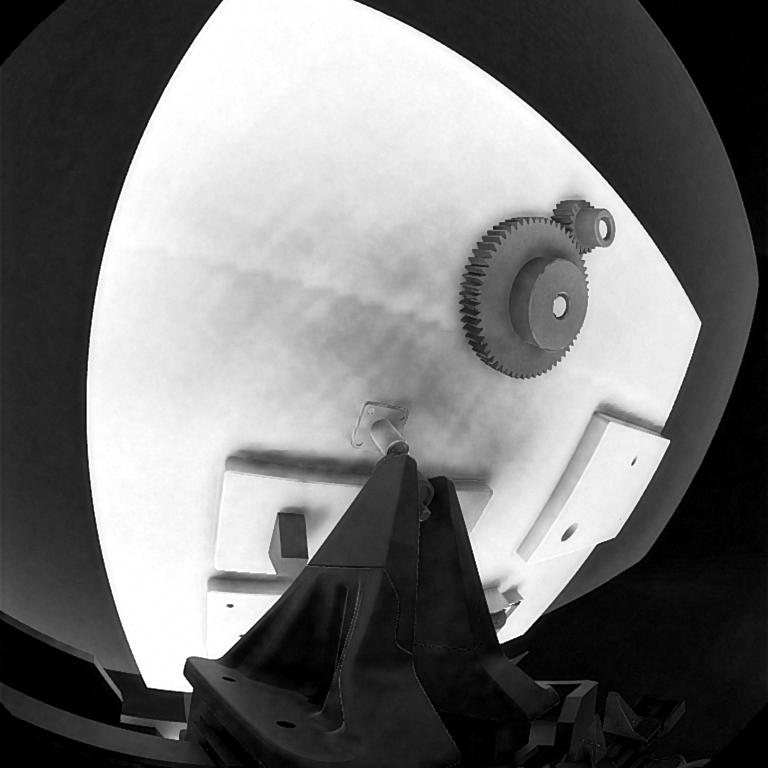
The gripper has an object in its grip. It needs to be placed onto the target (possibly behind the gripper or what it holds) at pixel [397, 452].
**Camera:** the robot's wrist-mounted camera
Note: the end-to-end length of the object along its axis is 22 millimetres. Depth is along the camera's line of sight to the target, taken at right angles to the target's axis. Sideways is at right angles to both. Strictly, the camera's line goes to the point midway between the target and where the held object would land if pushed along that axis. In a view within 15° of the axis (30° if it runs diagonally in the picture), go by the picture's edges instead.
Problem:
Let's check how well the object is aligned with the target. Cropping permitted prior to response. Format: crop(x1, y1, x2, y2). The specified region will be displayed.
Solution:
crop(330, 420, 460, 550)
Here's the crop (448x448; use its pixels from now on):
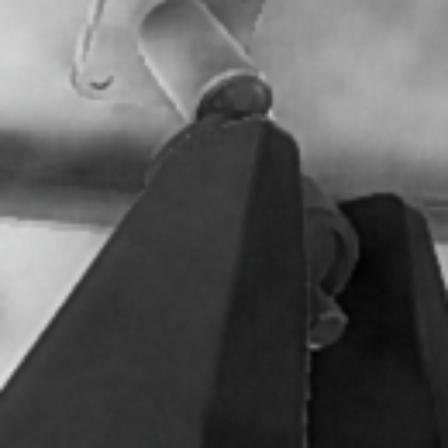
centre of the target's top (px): [234, 110]
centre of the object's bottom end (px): [216, 175]
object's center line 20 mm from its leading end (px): [314, 314]
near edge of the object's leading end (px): [179, 126]
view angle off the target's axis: 41°
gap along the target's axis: 3.1 mm
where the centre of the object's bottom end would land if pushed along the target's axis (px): [203, 157]

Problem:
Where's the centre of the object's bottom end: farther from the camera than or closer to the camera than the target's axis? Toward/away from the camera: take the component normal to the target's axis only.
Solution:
farther

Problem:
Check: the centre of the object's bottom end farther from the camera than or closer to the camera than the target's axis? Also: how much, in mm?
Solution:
farther, 2.5 mm

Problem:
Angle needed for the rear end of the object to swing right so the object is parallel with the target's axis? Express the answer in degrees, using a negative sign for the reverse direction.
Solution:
0

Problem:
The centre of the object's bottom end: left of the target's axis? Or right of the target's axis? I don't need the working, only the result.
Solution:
left

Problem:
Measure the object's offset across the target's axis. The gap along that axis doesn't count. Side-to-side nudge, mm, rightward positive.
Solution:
4.9 mm
